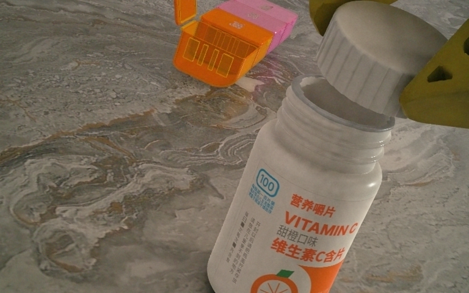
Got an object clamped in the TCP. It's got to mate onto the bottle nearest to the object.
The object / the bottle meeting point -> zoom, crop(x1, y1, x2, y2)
crop(189, 0, 469, 280)
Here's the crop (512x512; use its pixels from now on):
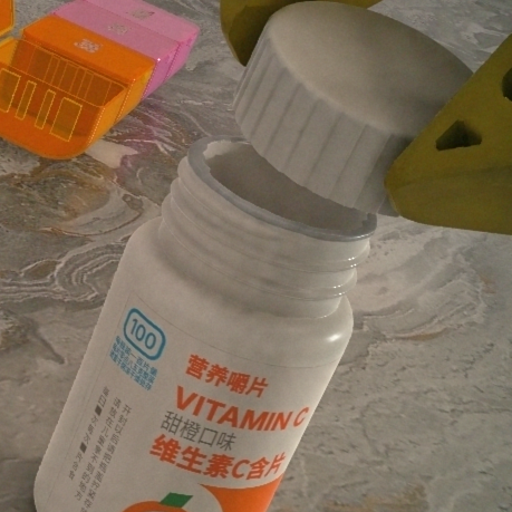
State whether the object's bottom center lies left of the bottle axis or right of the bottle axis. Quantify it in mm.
Right, 6.5 mm
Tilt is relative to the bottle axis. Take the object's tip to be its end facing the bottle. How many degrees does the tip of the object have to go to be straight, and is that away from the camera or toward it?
11°, toward the camera
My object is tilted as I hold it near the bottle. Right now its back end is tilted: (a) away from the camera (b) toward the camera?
b
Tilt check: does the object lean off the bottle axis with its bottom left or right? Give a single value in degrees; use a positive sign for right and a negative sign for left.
-2
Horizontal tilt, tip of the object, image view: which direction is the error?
Left
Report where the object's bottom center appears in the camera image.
[345, 139]
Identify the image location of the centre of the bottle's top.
[284, 183]
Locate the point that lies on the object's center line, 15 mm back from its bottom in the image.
[381, 68]
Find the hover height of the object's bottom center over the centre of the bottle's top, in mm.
11.1 mm
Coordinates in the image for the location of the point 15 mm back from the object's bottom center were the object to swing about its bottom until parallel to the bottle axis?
[380, 61]
